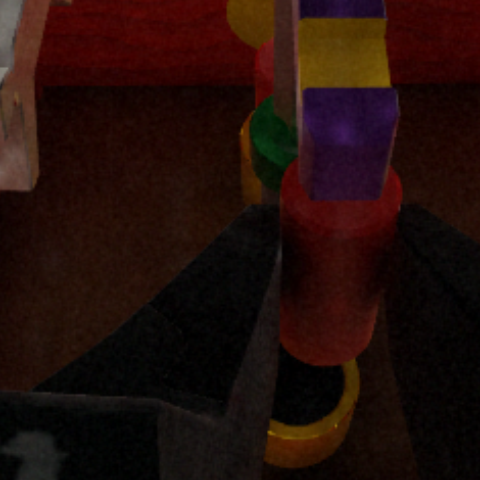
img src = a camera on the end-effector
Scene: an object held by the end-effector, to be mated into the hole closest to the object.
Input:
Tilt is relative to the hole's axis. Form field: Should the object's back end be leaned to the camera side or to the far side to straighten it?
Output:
The back end should be leaned 5.9° to the camera side.
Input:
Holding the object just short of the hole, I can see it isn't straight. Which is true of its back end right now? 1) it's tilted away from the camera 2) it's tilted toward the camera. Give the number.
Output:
1
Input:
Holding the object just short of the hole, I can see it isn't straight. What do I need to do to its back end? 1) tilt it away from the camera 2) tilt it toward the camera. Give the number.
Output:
2
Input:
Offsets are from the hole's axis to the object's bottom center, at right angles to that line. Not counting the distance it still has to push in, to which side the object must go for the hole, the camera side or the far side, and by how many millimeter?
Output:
To the camera side, 2.5 mm.
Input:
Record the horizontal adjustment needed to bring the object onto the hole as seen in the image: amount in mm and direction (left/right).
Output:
2.9 mm left
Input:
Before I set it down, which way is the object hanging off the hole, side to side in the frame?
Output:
Right
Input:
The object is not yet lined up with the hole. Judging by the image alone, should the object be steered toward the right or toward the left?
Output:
Toward the left
